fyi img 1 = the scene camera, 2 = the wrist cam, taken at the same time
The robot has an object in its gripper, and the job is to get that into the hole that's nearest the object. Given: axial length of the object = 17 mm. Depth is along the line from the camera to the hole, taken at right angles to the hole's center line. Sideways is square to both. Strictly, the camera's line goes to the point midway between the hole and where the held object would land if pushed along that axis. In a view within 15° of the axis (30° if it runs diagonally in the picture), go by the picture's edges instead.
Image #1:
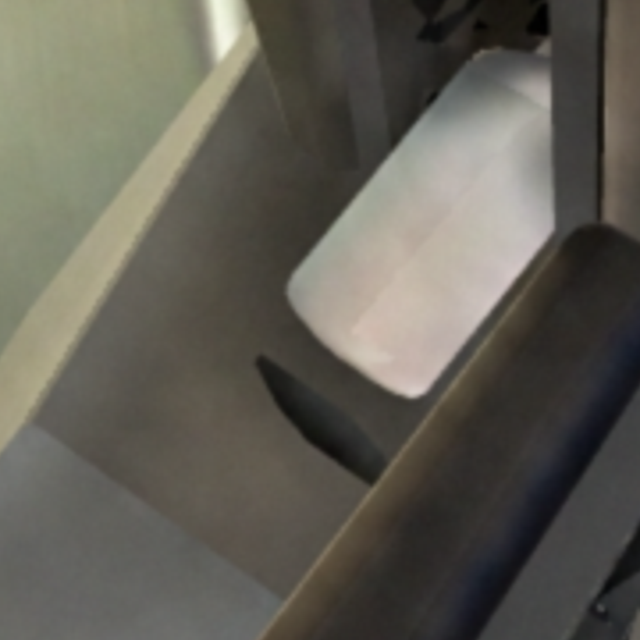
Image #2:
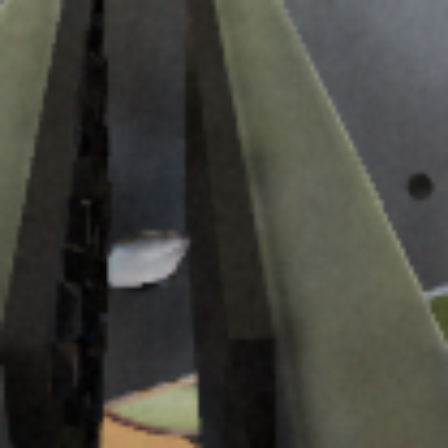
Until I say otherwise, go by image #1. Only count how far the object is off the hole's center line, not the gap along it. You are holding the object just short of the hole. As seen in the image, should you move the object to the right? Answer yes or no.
Yes
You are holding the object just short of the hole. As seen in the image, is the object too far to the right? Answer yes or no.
No
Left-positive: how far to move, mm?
-1.6 mm
